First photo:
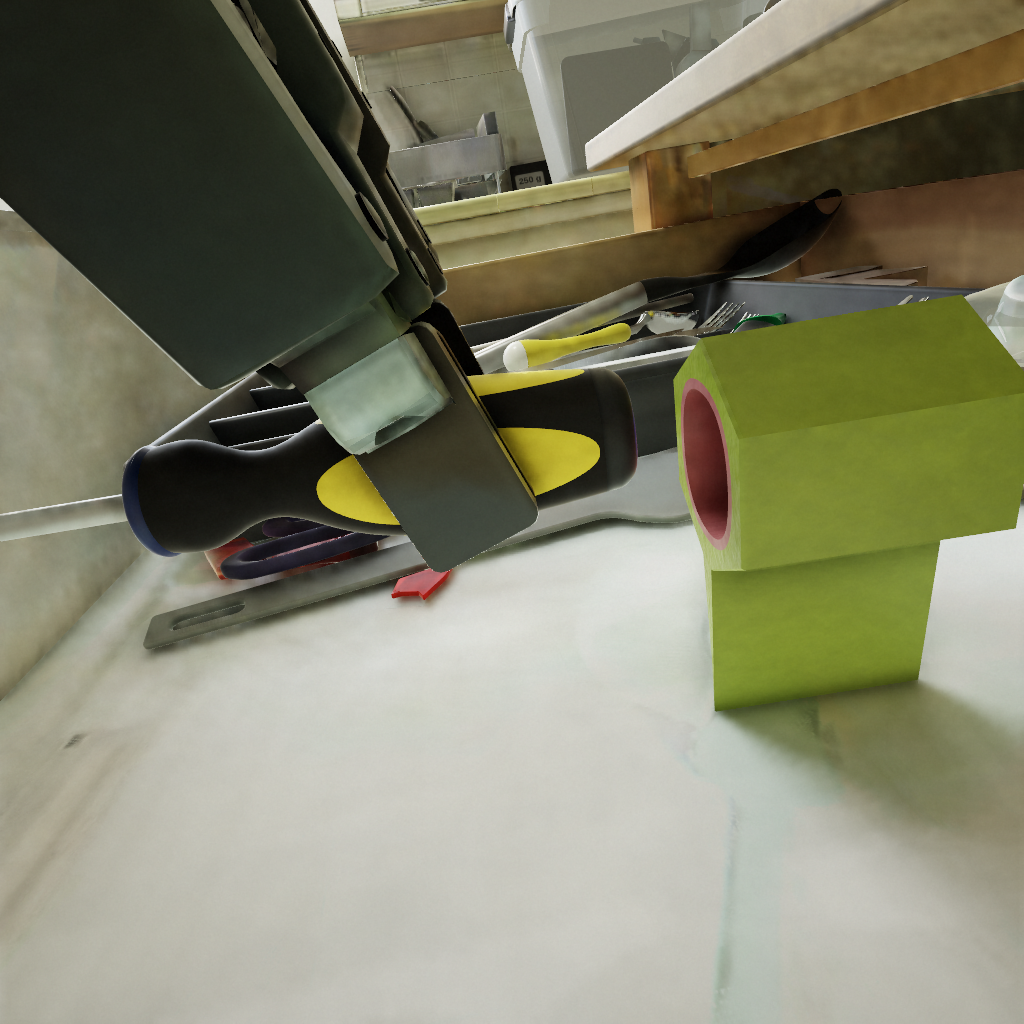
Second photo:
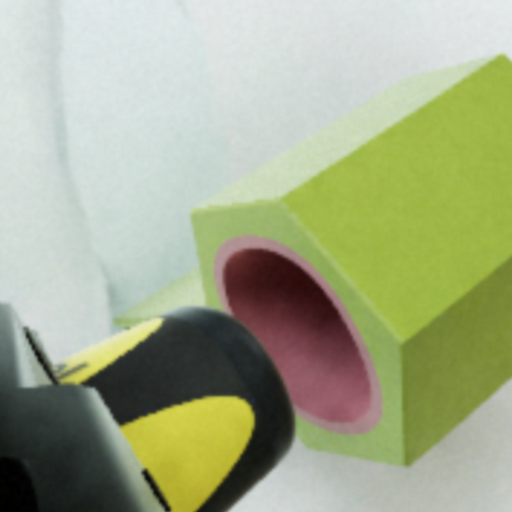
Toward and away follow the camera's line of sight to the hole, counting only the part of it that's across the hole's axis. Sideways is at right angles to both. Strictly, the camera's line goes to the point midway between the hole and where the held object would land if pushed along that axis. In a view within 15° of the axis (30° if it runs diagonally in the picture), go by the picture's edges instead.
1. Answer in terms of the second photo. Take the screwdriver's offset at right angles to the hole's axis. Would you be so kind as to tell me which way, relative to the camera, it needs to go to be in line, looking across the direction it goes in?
Away from the camera
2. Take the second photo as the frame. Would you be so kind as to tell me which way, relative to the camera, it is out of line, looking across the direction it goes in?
Toward the camera
